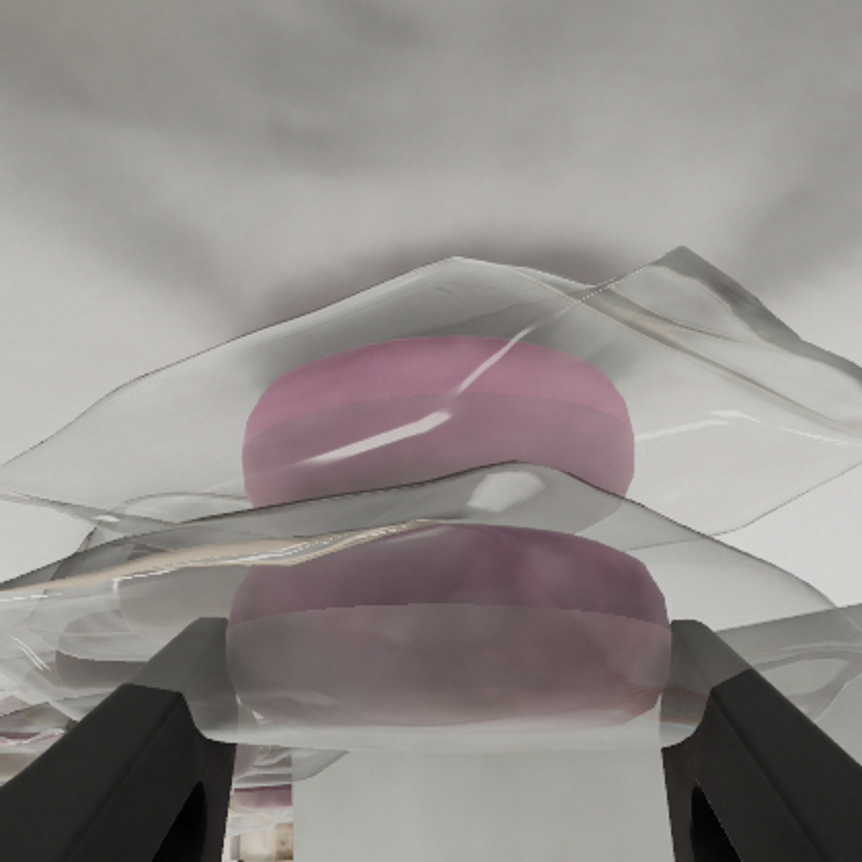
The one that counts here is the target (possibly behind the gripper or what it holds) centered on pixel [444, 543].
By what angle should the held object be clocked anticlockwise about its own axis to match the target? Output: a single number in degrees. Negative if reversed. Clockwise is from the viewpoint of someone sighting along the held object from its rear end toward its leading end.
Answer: 2

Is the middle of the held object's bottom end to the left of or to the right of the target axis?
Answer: right

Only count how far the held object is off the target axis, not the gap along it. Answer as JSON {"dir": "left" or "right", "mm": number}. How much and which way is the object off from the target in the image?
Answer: {"dir": "right", "mm": 1}

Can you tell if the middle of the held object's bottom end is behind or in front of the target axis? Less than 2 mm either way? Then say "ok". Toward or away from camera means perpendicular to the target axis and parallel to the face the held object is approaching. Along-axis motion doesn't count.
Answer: in front

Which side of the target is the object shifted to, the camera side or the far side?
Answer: The camera side, 7 mm.

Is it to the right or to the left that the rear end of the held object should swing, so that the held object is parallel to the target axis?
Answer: right
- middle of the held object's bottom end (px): [451, 542]
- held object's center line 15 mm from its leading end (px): [450, 703]
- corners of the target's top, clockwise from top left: [105, 551], [486, 450], [759, 537], [420, 599]
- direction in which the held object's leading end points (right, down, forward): [0.00, -0.92, 0.40]
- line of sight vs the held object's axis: 78 degrees
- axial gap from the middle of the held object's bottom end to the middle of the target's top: 1 mm
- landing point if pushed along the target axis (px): [450, 529]
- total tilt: 3 degrees
